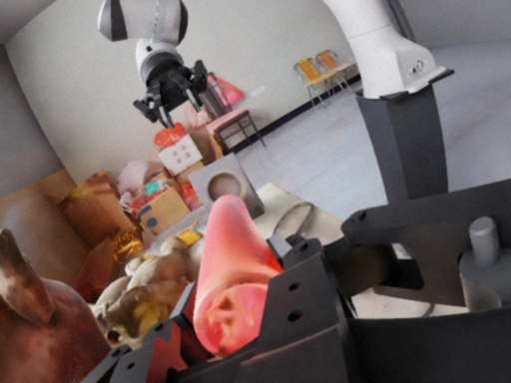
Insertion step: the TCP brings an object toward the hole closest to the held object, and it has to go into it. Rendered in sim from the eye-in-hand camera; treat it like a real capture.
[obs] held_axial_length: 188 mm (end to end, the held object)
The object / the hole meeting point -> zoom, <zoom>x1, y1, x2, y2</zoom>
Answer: <zoom>180, 160, 300, 280</zoom>
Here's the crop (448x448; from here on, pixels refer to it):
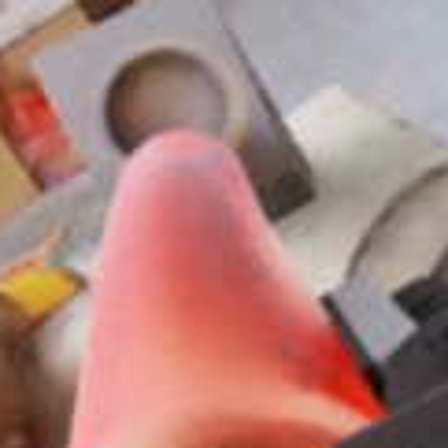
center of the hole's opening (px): (162, 114)
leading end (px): (183, 194)
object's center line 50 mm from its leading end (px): (190, 234)
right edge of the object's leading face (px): (249, 193)
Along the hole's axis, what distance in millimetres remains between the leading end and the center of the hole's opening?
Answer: Unclear when looking along the axis: roughly 0 to 19 mm. A look from the side would help.
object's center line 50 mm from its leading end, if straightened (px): (176, 227)
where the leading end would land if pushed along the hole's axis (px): (184, 189)
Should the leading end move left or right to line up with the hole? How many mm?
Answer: left, 6.1 mm
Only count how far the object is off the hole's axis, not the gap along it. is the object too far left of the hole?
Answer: no
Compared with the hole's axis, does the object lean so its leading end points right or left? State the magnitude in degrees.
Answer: left, 4°
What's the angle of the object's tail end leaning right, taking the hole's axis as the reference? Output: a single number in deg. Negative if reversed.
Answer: 4
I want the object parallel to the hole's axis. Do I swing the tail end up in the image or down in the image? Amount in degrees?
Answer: up, 2°
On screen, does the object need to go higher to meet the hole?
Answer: Yes
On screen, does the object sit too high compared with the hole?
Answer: No
